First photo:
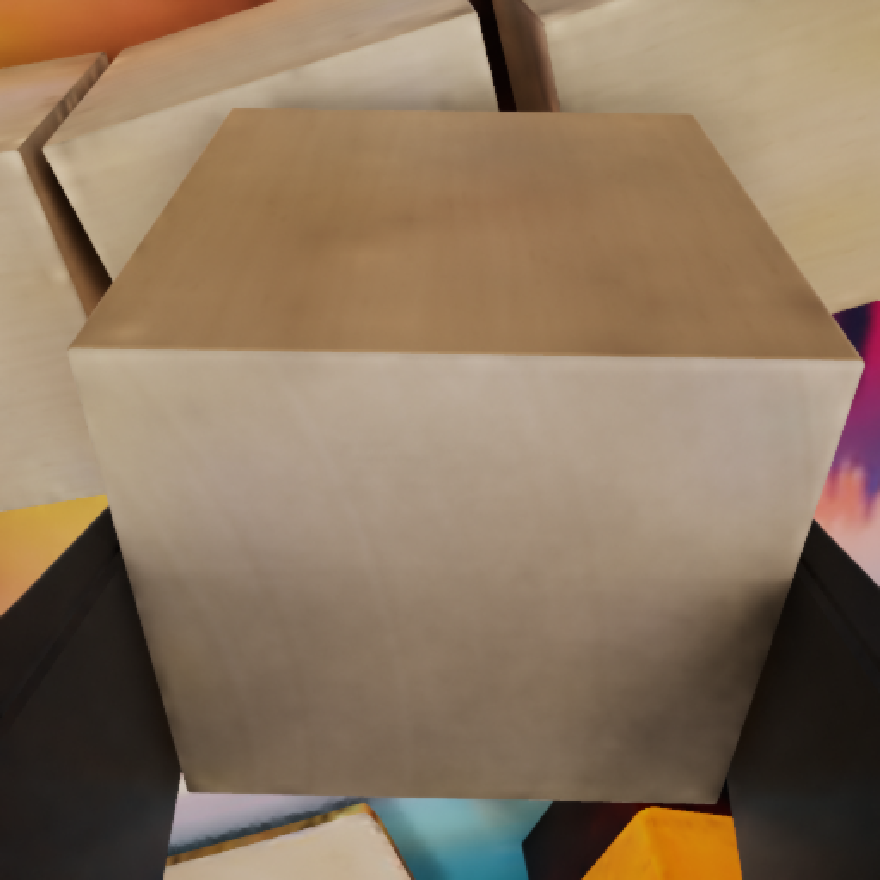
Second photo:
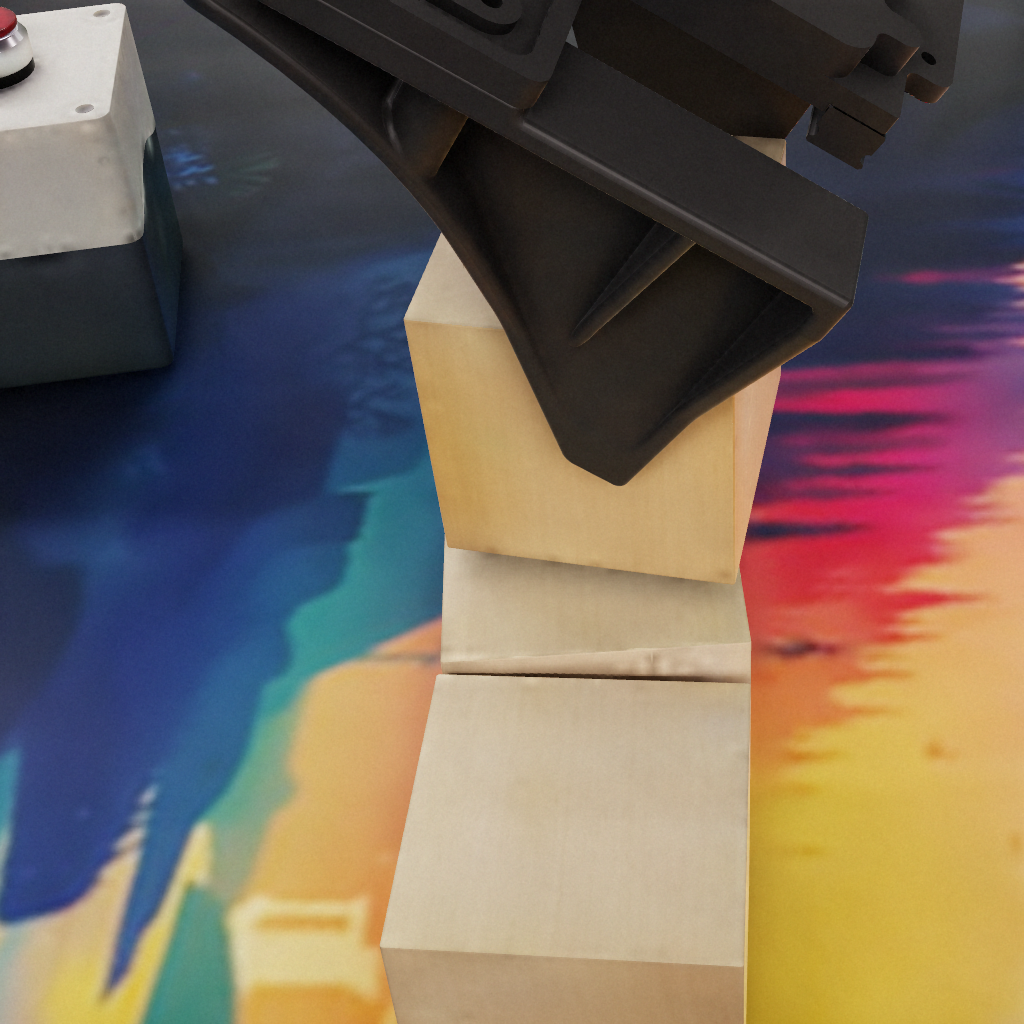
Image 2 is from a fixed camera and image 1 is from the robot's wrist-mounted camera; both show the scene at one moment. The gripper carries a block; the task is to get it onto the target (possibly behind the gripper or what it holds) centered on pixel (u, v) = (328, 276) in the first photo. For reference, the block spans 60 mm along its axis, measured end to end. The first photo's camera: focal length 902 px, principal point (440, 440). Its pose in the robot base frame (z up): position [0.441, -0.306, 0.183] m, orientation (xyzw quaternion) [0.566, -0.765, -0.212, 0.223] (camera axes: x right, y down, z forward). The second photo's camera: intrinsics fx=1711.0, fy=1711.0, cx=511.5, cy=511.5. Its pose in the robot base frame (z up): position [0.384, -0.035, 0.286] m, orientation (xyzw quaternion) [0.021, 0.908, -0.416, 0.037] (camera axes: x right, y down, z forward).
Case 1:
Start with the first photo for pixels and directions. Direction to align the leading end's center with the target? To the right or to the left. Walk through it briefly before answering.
Leading end at (457, 310), target at (328, 276)
Gap along the axis ≈ 7.3 mm
Pushed straight on, it lands at (452, 288)
Its miss has a component of 121.4 px to the right
Scale that way ≈ 6.72 px/mm
Offset = 121.4 / 6.72 = 18.1 mm
Final answer: Left
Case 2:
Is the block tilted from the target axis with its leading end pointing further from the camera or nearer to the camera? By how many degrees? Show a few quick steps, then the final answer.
If it were straight, the block would be seen about 28° from end-on
It's seen about 28° from end-on
Its rear end leans 28 - 28 = 0°
Final answer: 0 deg
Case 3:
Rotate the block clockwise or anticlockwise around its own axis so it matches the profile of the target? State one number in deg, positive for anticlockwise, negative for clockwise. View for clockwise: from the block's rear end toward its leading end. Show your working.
Across its leading end, its midline runs from (256, 307) to (660, 313)
Matched to the target, that would run from (269, 354) to (661, 263)
So it's rolled about 16° clockwise
Final answer: +16
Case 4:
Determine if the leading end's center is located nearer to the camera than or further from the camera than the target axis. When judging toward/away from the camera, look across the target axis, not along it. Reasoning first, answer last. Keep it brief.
The first photo: leading end at (457, 310), target at (328, 276)
The second photo: leading end at (619, 458), target at (588, 544)
Let g be the gap along the axis, d the offset away from the first photo's camera, and s the offset to the right in the first photo
s ≈ 18.1 mm
In the first photo it looks 4.4 mm out along the axis: 0.42 g + 0.89 d - 0.14 s = 4.4
In the second photo it looks 16.8 mm out along the axis: 0.74 g - 0.12 d + 0.66 s = 16.8
Solving: g = 7.3 mm, d = 4.4 mm
Final answer: Further
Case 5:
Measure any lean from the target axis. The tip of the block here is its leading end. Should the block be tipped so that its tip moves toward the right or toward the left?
Its tip should move toward the left.
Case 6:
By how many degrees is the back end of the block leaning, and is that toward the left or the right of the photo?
7°, toward the left.
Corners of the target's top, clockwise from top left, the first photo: (36, 146), (478, 8), (561, 380), (215, 478)
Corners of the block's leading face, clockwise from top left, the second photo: (519, 348), (781, 374), (734, 586), (446, 548)
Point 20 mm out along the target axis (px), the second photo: (582, 466)
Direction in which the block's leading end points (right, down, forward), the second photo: [0.10, 0.67, 0.73]
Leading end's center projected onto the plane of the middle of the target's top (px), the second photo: (621, 486)
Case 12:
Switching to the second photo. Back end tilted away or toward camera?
toward
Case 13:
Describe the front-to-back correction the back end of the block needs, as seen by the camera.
Leaning away from the camera
